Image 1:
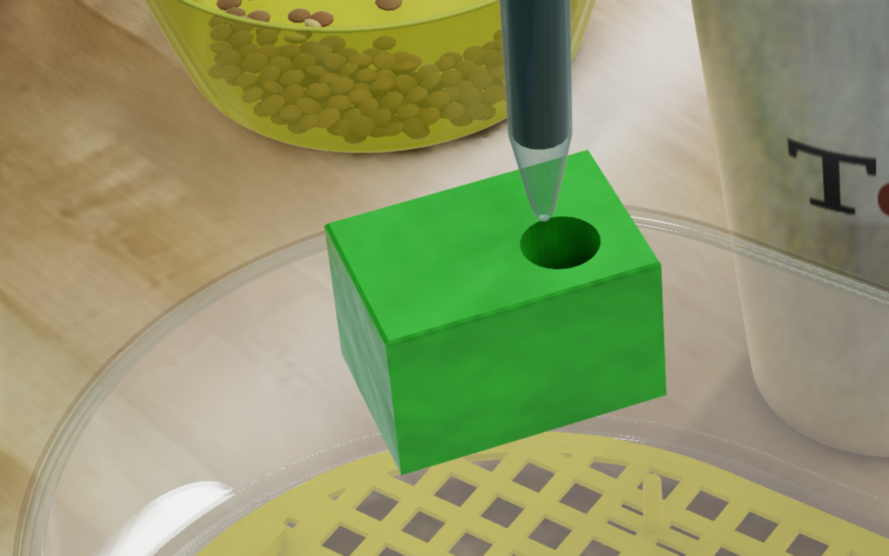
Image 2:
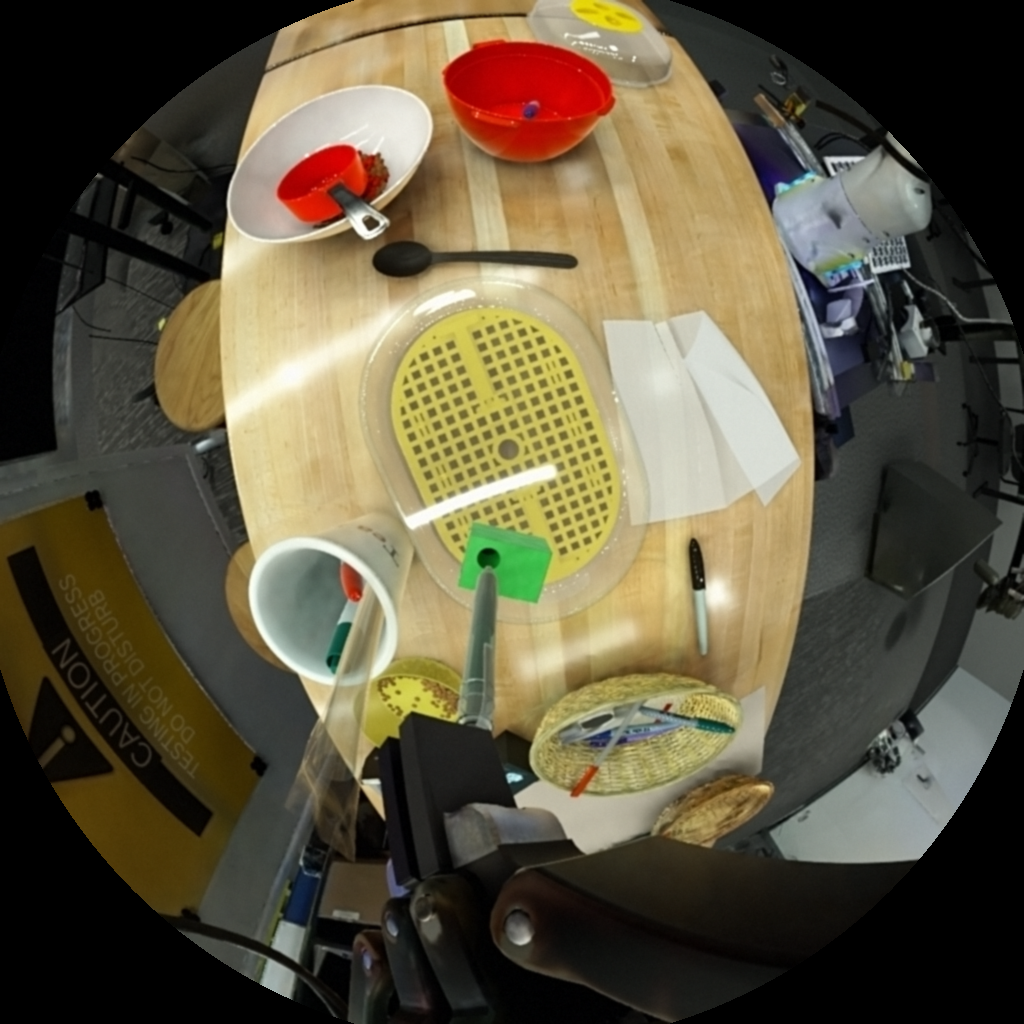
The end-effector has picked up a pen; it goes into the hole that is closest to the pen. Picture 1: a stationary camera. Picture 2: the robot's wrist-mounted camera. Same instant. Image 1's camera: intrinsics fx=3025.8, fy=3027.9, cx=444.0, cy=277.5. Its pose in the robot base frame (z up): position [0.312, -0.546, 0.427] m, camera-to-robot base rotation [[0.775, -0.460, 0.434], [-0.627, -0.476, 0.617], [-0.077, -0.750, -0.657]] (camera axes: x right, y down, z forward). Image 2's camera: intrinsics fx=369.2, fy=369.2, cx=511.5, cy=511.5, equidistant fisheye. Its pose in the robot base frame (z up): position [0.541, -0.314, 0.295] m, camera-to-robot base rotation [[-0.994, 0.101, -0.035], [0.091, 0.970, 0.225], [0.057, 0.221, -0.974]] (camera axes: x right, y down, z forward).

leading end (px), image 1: [543, 217]
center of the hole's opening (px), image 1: [560, 242]
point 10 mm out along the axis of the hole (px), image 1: [557, 196]
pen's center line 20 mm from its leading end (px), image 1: [540, 122]
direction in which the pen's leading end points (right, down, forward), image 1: [0.05, 0.76, 0.64]
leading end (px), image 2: [488, 567]
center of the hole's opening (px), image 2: [488, 558]
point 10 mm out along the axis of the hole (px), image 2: [488, 565]
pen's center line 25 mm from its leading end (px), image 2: [487, 586]
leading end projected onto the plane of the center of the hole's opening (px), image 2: [488, 566]
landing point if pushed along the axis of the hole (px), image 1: [544, 228]

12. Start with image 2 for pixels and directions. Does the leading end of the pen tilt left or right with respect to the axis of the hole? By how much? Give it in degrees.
2° right

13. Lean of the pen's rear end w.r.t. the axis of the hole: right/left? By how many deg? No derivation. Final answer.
2° left

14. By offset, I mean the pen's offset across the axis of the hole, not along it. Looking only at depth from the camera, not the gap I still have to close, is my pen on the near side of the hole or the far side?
It's on the far side.

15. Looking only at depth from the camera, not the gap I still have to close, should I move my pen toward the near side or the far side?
Toward the near side.

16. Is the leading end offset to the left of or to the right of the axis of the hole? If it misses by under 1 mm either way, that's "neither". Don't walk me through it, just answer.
neither

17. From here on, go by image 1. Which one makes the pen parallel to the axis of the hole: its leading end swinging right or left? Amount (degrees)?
1° right

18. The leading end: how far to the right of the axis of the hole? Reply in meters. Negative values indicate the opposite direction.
-0.0024

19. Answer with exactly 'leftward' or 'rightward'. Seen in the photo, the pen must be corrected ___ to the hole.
rightward
